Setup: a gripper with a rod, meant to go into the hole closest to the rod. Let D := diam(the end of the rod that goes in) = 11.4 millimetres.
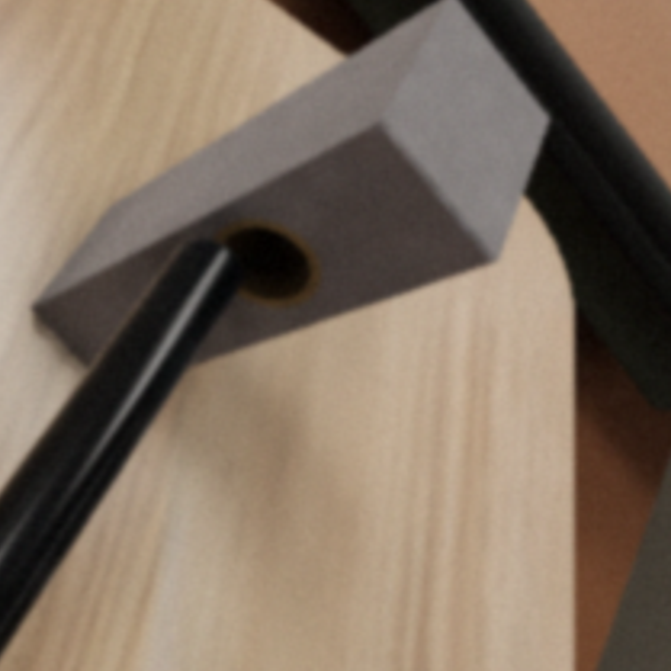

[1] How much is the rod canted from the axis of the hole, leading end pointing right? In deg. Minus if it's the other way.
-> +2
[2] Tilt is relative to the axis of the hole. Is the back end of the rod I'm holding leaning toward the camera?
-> No.
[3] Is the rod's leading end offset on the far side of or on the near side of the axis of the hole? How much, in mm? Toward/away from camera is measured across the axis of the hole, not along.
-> 0.3 mm to the near side
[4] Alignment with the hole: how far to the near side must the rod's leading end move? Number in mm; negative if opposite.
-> -0.3
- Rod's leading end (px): (211, 263)
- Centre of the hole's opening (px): (263, 264)
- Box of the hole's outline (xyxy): [220, 227, 310, 299]
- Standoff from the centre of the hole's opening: 5.5 mm
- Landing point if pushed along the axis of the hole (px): (225, 241)
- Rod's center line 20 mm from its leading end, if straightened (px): (157, 347)
